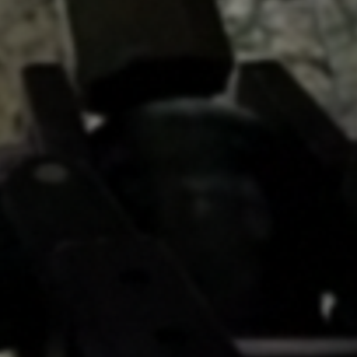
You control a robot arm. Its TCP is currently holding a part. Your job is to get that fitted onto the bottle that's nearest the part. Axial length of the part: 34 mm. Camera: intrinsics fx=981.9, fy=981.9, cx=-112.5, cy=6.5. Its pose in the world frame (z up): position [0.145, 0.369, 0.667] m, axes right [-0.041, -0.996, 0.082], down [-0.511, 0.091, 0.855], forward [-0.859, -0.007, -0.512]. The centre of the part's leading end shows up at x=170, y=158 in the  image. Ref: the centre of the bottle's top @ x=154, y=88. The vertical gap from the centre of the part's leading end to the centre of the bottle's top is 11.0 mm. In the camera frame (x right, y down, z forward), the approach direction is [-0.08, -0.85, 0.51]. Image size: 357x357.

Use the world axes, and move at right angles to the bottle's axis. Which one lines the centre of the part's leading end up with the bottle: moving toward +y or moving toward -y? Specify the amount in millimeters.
+y, 0.5 mm

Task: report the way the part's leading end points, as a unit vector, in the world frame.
[-0.21, -0.08, -0.98]

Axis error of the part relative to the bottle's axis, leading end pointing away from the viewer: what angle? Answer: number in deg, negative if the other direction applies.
13

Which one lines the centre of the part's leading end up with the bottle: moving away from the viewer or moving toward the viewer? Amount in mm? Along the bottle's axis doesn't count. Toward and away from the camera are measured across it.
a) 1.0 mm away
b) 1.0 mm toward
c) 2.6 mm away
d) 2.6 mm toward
d

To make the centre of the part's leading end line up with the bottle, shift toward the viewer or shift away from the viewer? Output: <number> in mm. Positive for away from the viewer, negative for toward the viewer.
-2.6

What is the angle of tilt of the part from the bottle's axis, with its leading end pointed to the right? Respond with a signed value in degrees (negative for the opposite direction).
1
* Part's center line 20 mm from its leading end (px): x=196, y=277
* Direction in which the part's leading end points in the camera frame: [0.01, -0.74, 0.68]
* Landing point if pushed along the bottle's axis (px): x=155, y=95
